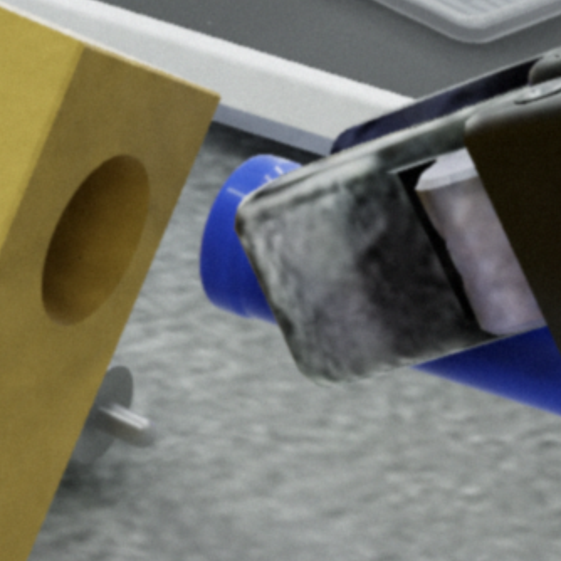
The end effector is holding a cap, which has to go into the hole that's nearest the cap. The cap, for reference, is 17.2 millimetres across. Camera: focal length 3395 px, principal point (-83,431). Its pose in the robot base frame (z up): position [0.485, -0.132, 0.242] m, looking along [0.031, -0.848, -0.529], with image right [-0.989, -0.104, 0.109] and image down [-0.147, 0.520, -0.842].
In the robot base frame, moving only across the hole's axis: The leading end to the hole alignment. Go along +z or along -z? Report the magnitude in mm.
0 mm

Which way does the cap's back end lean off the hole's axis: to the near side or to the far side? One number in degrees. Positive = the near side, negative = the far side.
3

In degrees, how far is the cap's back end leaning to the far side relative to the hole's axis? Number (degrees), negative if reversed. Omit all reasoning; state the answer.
-3

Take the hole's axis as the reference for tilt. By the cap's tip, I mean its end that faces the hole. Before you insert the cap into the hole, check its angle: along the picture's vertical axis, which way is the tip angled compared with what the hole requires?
Down

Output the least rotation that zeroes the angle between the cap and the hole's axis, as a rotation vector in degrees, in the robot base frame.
[-3, -5, 0]

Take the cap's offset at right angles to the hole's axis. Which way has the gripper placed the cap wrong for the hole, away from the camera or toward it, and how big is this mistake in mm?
Away from the camera, 11 mm.

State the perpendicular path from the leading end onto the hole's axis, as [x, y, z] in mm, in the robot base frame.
[6.8, 11.0, -0.4]
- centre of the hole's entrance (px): (96,240)
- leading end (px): (239,230)
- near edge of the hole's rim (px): (56,224)
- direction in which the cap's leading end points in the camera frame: [-0.80, -0.30, 0.52]
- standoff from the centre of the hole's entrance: 10 mm
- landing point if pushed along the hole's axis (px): (164,197)
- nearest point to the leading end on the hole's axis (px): (171,274)
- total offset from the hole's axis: 13 mm
